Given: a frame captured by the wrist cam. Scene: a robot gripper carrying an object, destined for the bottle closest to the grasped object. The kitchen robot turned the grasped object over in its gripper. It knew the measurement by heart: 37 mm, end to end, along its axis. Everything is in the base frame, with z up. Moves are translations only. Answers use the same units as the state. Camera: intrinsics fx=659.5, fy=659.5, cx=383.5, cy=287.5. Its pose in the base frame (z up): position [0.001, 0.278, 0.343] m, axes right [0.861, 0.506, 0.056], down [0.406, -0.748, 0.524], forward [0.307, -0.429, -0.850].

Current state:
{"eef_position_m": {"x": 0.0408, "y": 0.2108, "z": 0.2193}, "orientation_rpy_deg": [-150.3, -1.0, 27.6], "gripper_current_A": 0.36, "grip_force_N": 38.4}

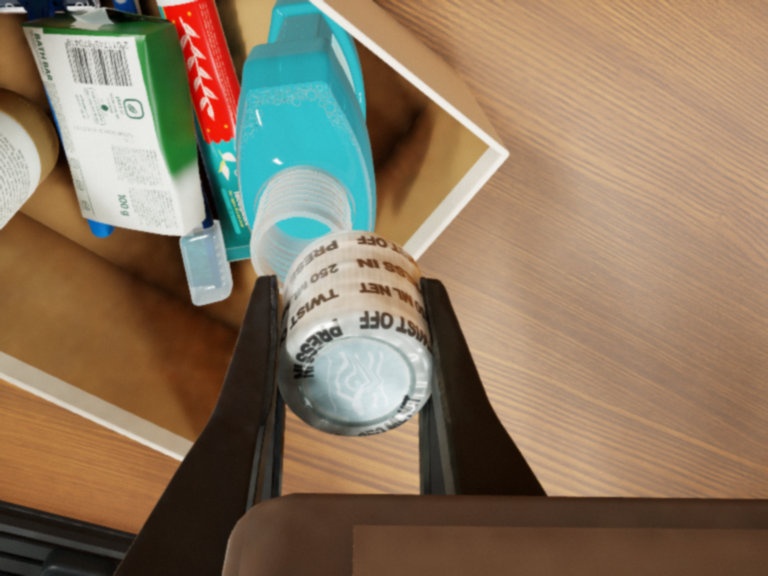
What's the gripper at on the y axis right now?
0.2108

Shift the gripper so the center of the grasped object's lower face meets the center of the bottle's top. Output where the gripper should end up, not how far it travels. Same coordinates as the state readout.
{"x": 0.0268, "y": 0.2101, "z": 0.2165}
